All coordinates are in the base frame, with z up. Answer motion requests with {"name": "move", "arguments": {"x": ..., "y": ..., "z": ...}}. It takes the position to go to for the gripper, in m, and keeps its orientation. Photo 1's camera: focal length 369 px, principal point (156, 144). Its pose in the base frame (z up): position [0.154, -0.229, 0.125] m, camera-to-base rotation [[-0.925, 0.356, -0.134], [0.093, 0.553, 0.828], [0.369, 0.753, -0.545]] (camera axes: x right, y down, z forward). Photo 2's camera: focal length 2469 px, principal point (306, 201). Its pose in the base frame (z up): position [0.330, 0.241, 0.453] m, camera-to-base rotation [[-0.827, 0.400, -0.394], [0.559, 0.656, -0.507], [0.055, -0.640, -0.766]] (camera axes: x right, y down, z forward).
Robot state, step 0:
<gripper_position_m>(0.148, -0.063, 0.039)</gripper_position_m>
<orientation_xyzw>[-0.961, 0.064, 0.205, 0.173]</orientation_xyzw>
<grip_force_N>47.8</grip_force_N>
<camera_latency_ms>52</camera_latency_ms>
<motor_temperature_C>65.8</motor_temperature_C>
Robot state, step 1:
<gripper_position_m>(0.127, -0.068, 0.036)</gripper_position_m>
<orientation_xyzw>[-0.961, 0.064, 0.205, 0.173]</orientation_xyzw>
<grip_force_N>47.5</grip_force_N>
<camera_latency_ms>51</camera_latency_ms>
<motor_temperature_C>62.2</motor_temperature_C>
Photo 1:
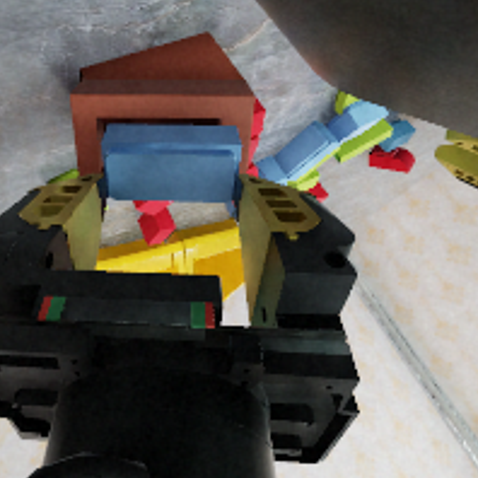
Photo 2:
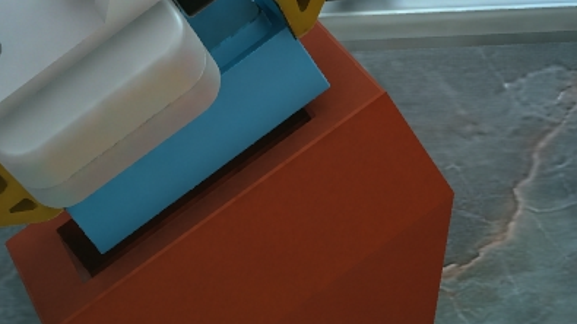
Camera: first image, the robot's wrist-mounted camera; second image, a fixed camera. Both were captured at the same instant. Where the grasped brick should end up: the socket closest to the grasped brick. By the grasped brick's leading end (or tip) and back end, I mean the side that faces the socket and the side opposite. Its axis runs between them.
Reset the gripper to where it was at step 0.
{"name": "move", "arguments": {"x": 0.148, "y": -0.063, "z": 0.039}}
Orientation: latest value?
[-0.961, 0.064, 0.205, 0.173]
